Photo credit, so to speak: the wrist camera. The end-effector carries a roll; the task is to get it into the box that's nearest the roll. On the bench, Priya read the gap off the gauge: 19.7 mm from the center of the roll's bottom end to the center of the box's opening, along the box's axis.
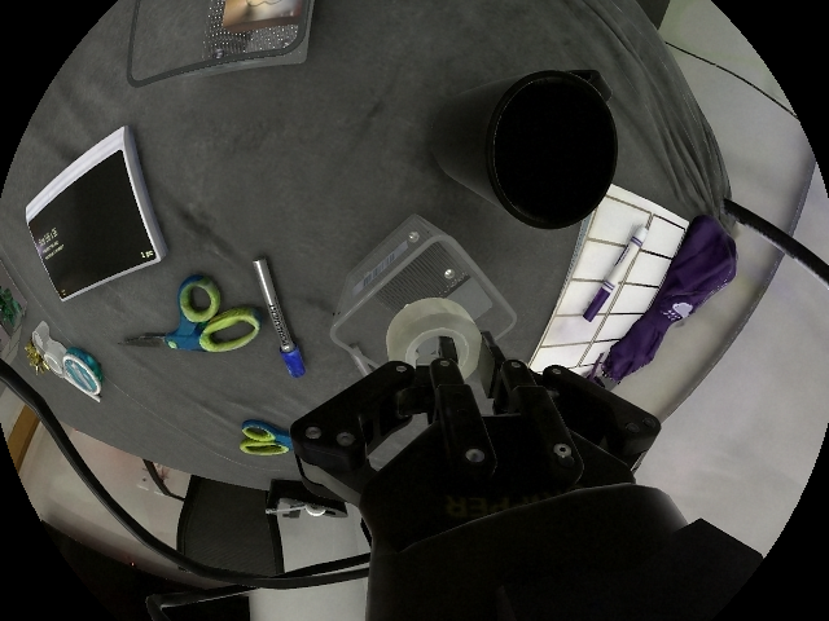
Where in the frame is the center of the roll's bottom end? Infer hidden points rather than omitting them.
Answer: (432, 337)
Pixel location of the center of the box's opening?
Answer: (430, 328)
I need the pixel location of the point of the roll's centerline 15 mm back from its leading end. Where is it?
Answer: (438, 351)
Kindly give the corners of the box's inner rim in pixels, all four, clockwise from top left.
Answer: (329, 335), (442, 234), (517, 321), (422, 391)
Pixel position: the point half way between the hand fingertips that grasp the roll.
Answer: (463, 346)
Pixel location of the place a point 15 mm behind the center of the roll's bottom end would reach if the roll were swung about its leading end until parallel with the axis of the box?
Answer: (439, 354)
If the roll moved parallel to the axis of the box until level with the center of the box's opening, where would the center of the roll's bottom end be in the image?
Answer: (425, 317)
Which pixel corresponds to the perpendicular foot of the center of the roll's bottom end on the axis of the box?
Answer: (438, 348)
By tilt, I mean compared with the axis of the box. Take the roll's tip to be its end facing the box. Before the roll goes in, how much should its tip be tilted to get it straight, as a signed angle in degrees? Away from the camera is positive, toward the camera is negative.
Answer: -10°
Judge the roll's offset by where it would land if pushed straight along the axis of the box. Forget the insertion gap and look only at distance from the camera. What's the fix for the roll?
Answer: Move it away from the camera.
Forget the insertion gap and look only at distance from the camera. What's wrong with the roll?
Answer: Too close to the camera.
